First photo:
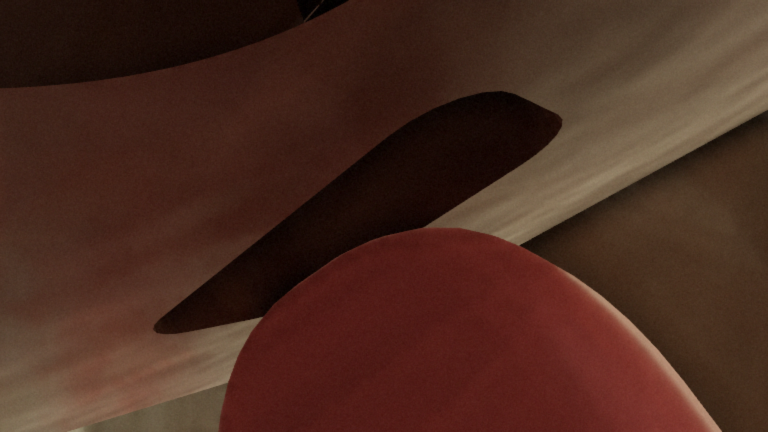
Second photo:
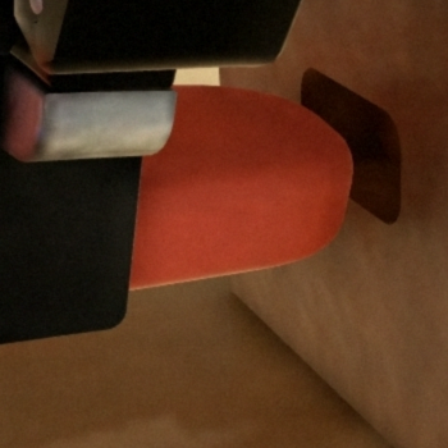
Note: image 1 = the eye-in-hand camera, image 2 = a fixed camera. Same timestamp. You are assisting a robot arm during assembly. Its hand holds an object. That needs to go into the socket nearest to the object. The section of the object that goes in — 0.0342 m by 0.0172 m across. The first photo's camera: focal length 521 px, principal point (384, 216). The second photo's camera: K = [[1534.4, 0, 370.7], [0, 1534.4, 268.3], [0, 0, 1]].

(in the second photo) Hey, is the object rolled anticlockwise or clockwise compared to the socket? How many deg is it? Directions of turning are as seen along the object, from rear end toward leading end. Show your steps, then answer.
Across its leading end, its midline runs from (317, 208) to (335, 125)
Matched to the socket, that would run from (321, 211) to (331, 122)
So it's rolled about 10° clockwise
=> Clockwise, 10°
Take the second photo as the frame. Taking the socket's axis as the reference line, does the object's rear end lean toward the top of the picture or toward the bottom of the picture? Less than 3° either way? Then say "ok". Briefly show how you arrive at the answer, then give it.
Leading end at (326, 167)
30 mm back along its center line: (154, 180)
If it were straight, that would be at (146, 199)
The difference has a component of 17.6 px toward the top of the picture
At about 6.72 px/mm, that's 17.6 / 6.72 = 2.6 mm
Its rear end leans asin(2.6 / 30) = 5° that way, so its leading end points toward the bottom of the picture
=> Up
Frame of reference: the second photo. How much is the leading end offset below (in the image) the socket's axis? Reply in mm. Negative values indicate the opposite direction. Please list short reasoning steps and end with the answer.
Leading end at (326, 167), socket at (348, 143)
Gap along the axis ≈ 2.0 mm
Pushed straight in, it lands at (337, 165)
Its miss has a component of 19.8 px toward the bottom of the picture
Scale that way ≈ 6.37 px/mm
Offset = 19.8 / 6.37 = 3.1 mm
=> 3.1
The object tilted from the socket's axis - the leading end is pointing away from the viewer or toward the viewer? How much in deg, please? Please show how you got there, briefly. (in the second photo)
If it were straight, the object would be seen about 66° from end-on
It's seen about 58° from end-on
Its rear end leans 66 - 58 = 8° toward the viewer, so its leading end points away from the viewer
=> Away, 8°
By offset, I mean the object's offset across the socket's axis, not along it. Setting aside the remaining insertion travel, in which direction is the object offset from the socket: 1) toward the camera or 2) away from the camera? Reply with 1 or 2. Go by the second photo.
2
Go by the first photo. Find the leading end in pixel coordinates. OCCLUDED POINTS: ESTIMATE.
(360, 278)
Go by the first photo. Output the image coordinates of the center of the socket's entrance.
(345, 239)
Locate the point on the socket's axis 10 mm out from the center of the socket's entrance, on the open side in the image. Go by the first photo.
(396, 363)
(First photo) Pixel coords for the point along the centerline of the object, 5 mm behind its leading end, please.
(382, 330)
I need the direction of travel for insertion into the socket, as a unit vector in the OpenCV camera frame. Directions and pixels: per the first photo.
[-0.39, -0.87, 0.29]
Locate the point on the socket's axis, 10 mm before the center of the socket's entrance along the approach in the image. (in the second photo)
(289, 153)
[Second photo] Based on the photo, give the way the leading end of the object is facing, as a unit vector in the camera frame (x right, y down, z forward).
[0.83, -0.10, 0.55]
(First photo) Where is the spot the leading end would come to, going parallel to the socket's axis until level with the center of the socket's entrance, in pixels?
(352, 257)
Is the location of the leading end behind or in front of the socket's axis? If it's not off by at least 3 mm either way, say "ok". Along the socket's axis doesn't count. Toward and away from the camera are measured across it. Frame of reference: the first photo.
Behind
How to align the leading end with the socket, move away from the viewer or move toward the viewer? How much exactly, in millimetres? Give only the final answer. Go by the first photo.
Toward, 6.2 mm
